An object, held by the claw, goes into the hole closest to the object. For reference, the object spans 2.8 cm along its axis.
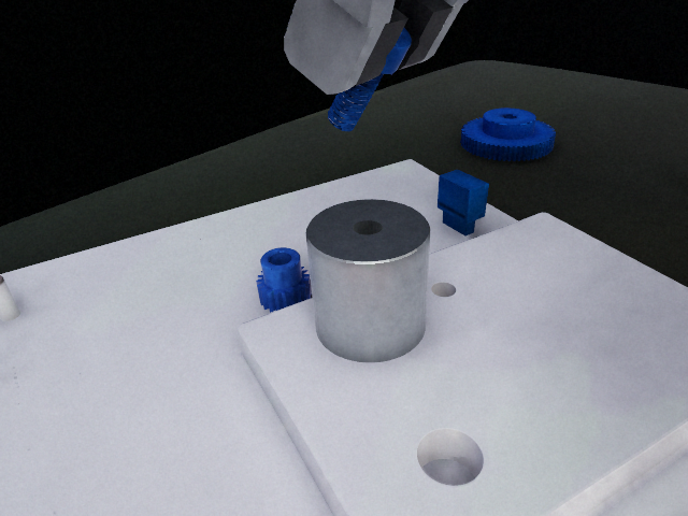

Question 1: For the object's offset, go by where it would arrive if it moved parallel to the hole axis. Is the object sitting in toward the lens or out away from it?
in

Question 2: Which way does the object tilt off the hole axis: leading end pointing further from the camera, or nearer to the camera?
further
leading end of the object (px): (340, 121)
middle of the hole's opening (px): (367, 227)
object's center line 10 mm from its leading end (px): (355, 91)
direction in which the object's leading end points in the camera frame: [-0.38, 0.55, 0.74]
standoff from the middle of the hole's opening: 36.1 mm
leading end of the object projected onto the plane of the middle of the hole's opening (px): (347, 237)
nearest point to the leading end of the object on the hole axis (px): (364, 113)
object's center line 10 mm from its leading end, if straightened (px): (338, 82)
